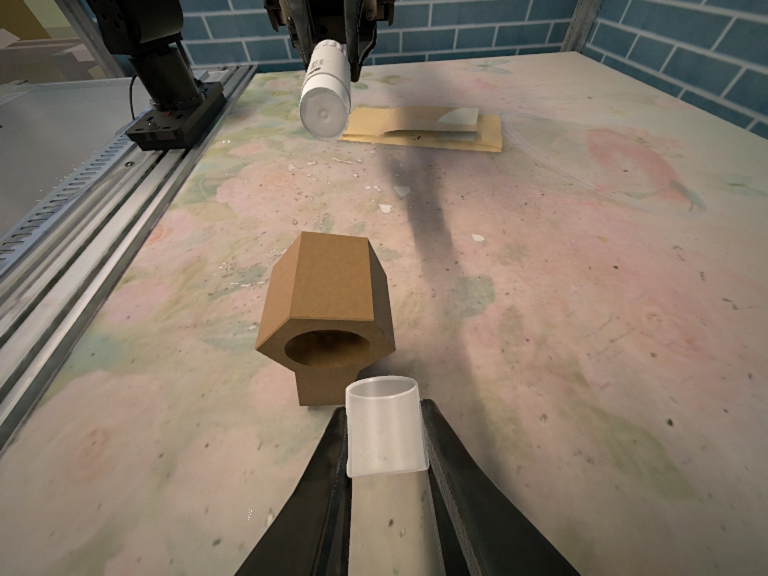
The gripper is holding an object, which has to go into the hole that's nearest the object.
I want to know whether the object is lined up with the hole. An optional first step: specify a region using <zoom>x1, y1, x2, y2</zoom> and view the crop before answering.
<zoom>230, 280, 520, 570</zoom>
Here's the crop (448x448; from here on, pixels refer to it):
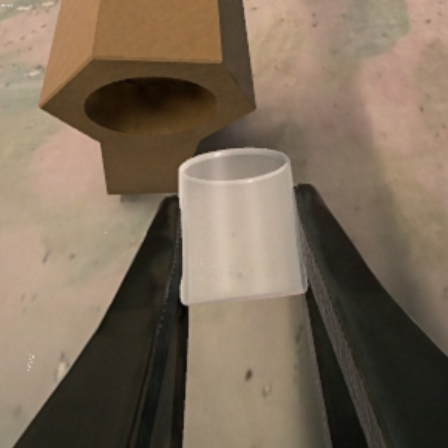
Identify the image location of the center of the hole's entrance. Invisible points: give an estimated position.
[153, 109]
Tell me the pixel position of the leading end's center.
[234, 166]
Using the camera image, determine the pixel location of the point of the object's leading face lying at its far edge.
[231, 180]
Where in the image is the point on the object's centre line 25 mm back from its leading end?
[244, 296]
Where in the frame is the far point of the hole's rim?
[158, 135]
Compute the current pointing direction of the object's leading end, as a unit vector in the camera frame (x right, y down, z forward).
[-0.08, -0.81, 0.59]
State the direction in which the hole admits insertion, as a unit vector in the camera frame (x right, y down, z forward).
[-0.09, -0.78, 0.61]
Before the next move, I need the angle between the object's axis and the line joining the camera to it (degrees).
74°
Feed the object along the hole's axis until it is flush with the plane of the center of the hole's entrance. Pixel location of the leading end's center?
[230, 112]
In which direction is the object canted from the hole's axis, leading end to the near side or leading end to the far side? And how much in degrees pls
near side, 2°
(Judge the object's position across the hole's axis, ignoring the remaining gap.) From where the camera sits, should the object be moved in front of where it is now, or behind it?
in front
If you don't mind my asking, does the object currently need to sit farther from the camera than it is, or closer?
closer
